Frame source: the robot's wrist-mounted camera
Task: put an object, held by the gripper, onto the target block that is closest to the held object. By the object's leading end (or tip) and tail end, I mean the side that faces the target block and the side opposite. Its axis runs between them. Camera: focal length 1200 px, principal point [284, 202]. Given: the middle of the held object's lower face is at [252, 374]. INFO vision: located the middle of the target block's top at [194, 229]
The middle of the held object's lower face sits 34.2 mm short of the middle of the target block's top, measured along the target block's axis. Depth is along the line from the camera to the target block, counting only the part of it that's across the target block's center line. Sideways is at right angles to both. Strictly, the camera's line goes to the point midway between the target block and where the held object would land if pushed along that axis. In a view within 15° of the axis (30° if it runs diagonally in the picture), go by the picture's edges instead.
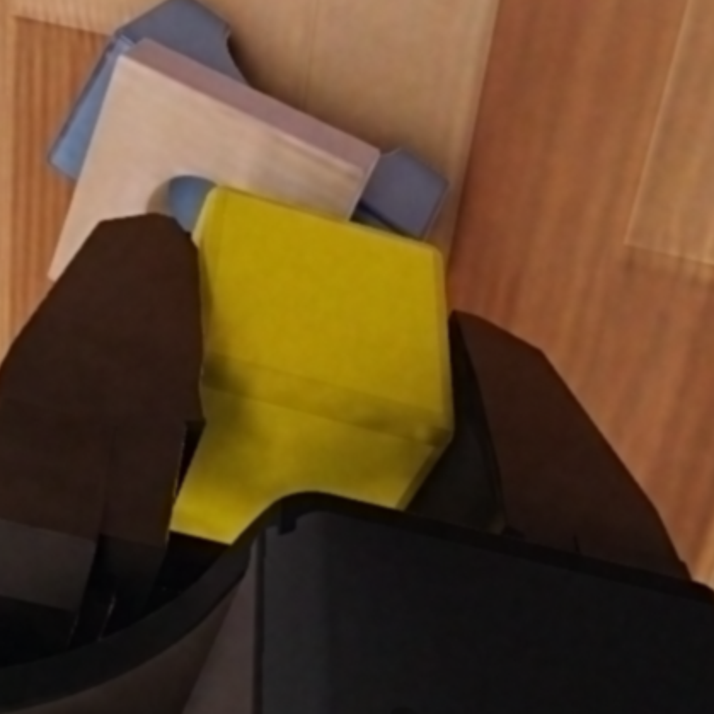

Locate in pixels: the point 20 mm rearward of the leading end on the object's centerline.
[240, 501]

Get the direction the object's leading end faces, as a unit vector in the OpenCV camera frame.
[0.05, -0.63, 0.77]

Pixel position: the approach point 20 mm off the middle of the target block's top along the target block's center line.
[144, 284]

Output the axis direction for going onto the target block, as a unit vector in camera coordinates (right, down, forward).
[0.30, -0.38, 0.88]

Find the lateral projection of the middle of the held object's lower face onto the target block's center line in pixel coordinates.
[102, 330]

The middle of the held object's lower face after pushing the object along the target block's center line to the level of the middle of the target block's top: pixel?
[323, 264]

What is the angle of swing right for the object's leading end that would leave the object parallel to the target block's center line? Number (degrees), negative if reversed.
20.7

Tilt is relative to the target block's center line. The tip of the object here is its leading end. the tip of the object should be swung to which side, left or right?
right

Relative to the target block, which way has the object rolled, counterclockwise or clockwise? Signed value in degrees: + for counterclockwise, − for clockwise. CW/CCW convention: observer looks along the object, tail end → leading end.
-0.3

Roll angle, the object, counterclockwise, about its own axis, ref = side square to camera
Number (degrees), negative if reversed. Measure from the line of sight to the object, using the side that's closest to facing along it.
-14.1

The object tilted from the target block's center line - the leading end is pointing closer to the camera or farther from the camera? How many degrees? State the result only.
closer, 5.9°

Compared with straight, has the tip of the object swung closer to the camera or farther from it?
closer

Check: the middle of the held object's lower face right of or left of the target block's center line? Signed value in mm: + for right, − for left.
19.3
